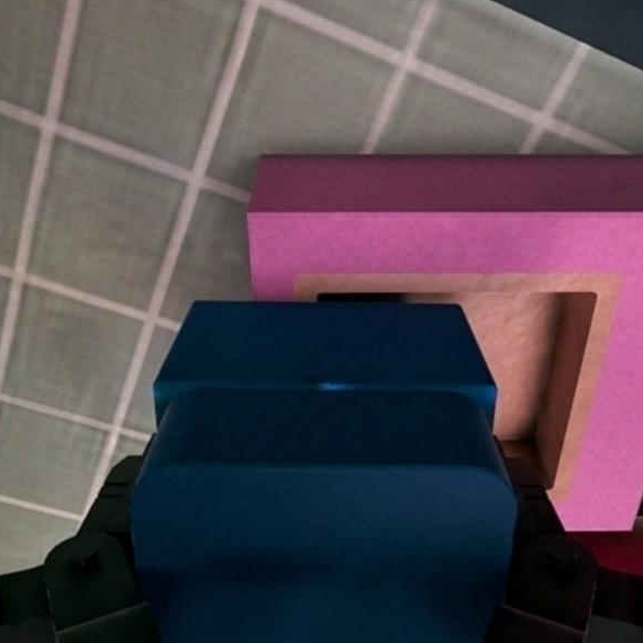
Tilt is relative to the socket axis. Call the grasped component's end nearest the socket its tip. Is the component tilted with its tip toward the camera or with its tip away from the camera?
It's tilted 10° with its tip away from the camera.

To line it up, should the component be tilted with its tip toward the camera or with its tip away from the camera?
Tilt it 10° with its tip toward the camera.

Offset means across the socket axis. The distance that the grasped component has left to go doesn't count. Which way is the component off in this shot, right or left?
It's off to the left.

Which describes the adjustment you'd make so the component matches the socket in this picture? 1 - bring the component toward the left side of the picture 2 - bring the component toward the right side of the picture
2

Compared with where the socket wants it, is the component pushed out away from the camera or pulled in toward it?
Pulled in

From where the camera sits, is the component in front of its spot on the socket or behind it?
in front
